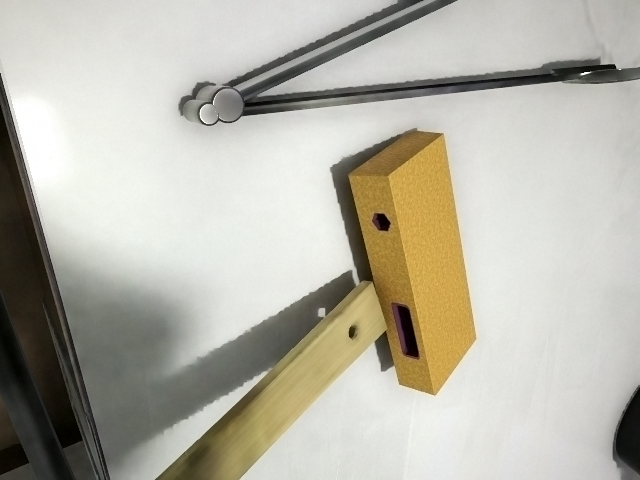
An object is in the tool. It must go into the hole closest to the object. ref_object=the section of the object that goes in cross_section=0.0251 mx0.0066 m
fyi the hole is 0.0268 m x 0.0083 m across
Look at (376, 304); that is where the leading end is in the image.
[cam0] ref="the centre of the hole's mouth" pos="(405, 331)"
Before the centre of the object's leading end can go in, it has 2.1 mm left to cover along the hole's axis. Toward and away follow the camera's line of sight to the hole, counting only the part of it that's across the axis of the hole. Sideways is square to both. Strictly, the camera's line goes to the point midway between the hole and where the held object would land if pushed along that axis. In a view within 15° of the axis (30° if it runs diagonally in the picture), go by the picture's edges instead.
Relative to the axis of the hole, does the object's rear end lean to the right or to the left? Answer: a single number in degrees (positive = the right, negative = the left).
0
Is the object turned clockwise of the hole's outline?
No.
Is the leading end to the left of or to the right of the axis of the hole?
left
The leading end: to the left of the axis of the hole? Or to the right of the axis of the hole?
left
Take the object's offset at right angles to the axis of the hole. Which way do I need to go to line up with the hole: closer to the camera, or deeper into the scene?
Deeper into the scene.
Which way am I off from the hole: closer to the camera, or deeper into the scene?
Closer to the camera.
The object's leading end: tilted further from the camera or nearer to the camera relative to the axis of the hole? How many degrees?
nearer, 1°
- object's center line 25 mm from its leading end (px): (341, 338)
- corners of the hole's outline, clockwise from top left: (391, 304), (408, 307), (419, 358), (403, 353)
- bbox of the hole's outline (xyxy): [391, 304, 419, 358]
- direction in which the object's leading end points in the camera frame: [0.62, -0.48, 0.62]
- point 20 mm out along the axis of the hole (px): (381, 360)
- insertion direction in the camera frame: [0.61, -0.47, 0.64]
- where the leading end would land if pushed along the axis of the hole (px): (378, 301)
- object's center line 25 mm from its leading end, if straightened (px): (342, 338)
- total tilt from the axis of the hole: 1°
